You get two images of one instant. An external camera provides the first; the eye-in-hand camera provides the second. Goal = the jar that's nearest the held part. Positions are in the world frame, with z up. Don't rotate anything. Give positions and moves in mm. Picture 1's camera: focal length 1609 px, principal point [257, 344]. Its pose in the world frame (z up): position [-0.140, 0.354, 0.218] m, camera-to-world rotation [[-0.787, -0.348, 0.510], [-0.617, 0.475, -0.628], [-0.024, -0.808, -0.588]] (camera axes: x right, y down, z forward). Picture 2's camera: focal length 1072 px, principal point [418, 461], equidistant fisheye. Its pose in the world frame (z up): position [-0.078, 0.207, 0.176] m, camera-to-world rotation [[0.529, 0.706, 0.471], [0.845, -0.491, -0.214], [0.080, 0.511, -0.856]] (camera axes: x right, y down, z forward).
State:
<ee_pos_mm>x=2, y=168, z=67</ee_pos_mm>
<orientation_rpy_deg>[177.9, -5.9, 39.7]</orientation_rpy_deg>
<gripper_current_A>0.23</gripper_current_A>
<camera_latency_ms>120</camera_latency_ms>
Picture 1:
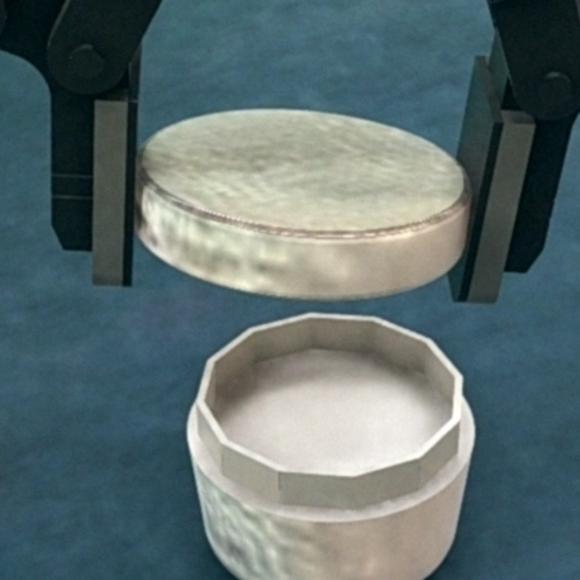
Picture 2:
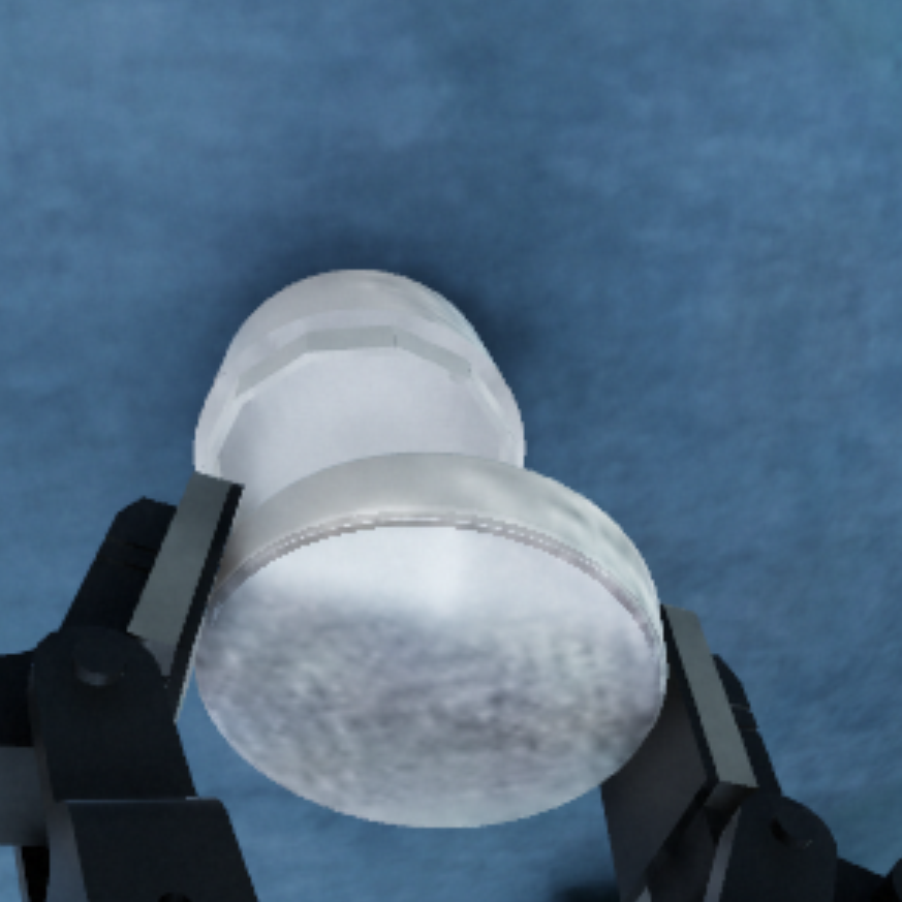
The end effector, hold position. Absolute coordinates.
x=2, y=168, z=67

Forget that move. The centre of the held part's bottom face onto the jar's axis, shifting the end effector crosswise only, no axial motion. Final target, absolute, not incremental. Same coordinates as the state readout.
x=1, y=160, z=67
